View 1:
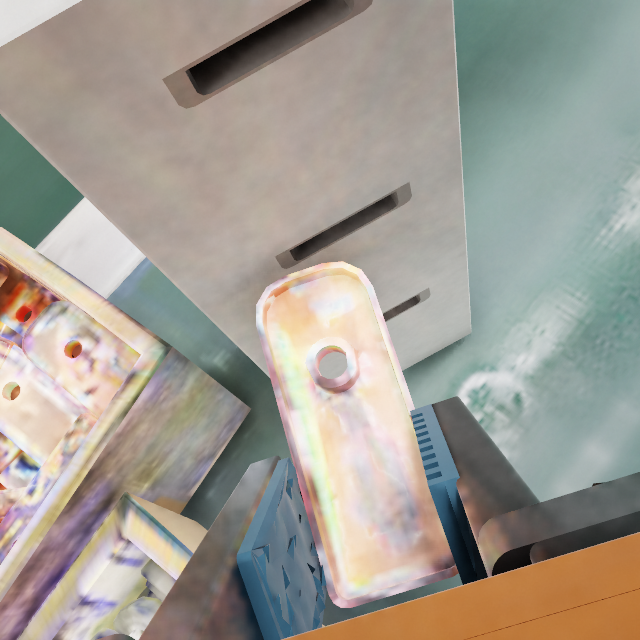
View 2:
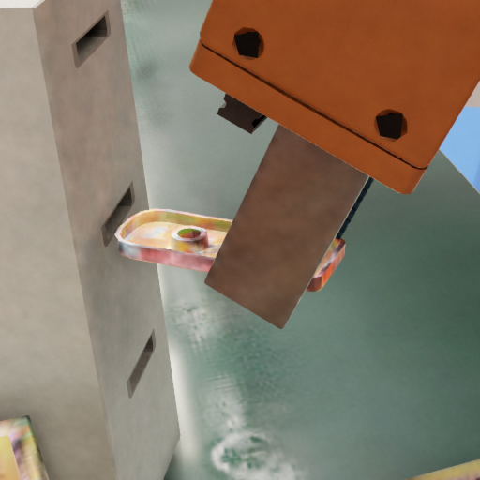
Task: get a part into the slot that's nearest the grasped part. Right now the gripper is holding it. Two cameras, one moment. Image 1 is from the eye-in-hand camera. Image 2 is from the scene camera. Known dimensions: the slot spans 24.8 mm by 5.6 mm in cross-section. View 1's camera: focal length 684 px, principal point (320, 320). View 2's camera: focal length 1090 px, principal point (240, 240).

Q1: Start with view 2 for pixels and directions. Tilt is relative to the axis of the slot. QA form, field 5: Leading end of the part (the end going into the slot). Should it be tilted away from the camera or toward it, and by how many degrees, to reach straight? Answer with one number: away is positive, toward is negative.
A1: -8°
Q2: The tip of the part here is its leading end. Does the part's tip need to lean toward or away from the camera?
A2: It needs to lean toward the camera.
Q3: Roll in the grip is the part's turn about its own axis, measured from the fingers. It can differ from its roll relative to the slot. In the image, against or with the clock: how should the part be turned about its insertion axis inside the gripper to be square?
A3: against the clock
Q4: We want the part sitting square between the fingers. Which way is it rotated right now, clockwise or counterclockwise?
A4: Right now it's rotated clockwise, by 3°.
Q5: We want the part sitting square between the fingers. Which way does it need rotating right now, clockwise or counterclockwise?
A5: It needs rotating counterclockwise, by 3°.
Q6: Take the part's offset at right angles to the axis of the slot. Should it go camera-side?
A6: No.
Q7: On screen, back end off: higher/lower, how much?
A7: Lower, 8°
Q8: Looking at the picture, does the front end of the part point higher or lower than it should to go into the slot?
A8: higher
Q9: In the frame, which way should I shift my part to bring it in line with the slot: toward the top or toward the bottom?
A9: top
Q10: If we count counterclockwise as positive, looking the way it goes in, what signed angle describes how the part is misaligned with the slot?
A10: -2°
